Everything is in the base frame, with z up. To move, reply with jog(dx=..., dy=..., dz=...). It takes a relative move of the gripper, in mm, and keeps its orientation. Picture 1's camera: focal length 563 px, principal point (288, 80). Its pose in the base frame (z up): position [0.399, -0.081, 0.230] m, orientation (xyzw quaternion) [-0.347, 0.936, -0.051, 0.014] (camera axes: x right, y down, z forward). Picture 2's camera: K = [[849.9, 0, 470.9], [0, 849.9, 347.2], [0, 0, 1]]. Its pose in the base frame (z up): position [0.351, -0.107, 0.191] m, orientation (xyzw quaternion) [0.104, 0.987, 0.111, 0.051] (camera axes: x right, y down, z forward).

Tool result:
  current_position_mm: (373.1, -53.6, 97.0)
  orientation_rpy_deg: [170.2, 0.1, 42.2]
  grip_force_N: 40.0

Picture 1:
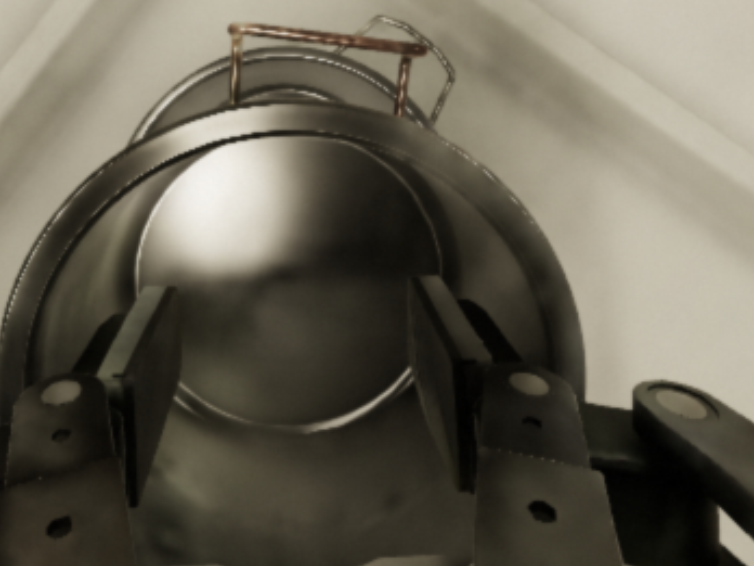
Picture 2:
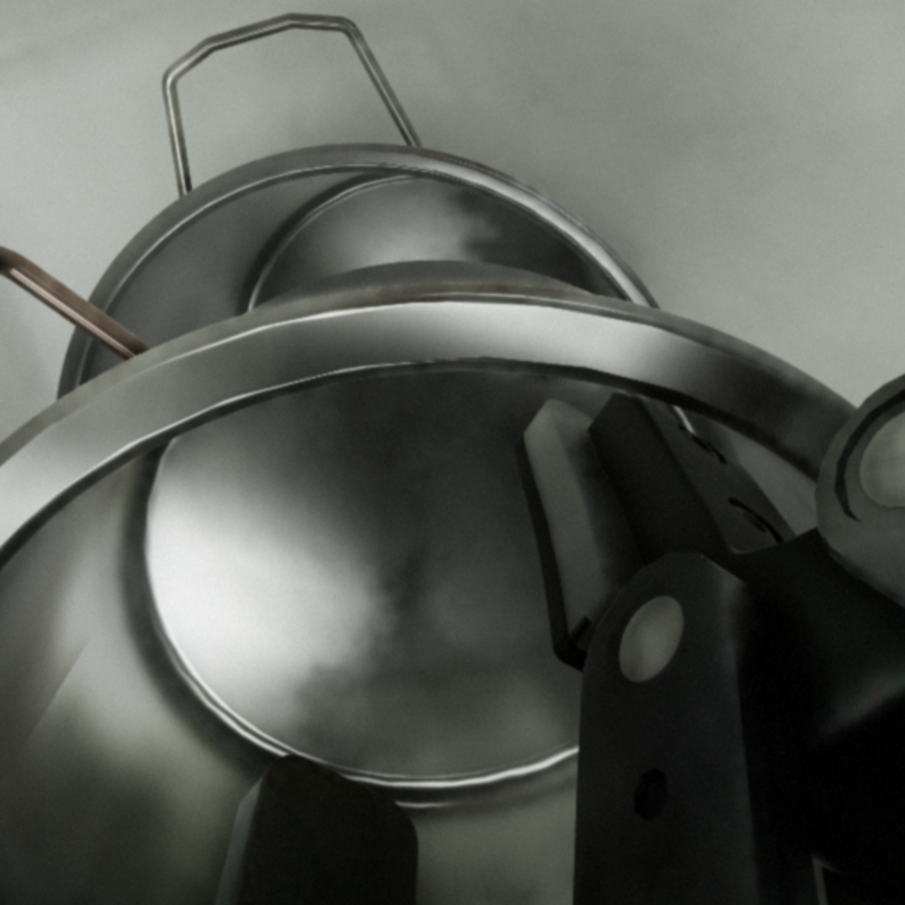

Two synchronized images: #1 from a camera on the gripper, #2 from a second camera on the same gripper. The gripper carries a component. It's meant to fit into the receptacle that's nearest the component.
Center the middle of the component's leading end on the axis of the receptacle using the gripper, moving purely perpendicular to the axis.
jog(dx=8.6, dy=-9.3, dz=0.0)
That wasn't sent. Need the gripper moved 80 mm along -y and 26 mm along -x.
jog(dx=-26.0, dy=-80.0, dz=0.0)
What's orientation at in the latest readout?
[170.2, 0.1, 42.2]
